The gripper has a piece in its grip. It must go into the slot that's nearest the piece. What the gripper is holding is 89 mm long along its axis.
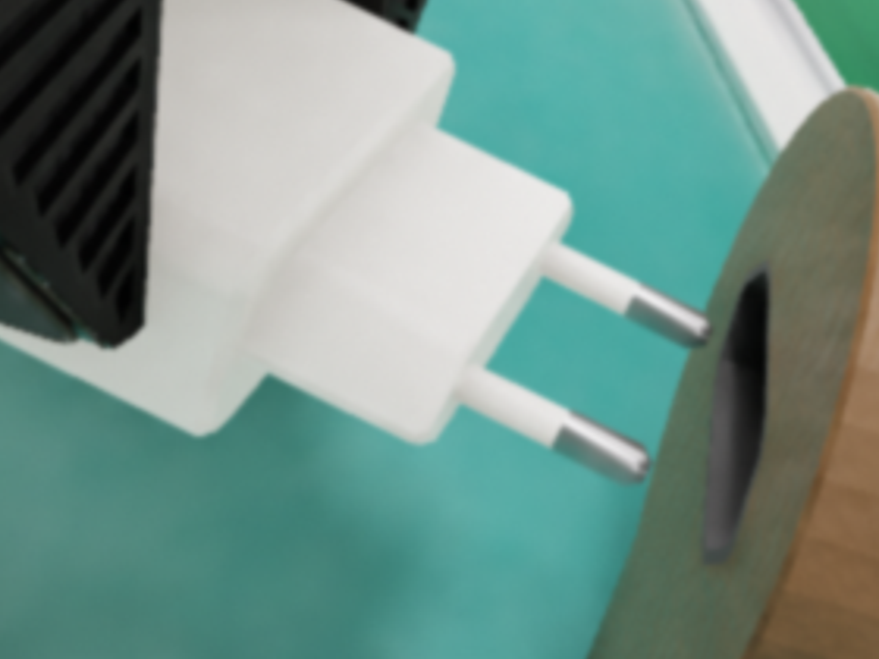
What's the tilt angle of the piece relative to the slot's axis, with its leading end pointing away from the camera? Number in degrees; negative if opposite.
-9.6
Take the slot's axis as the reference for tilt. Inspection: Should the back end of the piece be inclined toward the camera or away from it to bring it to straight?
The back end should be inclined 9.6° toward the camera.
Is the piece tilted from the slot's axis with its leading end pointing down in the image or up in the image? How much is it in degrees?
8.0° down
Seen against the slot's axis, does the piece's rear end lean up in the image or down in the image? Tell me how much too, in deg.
8.0° up
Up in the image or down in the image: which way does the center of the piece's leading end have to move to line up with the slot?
up
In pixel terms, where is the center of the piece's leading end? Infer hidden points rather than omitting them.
(680, 401)
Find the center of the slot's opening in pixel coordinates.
(738, 399)
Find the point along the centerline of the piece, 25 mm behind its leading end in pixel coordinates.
(452, 288)
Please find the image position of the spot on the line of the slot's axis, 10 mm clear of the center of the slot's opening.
(642, 368)
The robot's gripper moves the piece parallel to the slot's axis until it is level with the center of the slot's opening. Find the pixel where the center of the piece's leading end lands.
(726, 416)
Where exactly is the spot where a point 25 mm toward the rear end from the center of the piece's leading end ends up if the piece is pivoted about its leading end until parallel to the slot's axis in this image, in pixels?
(433, 322)
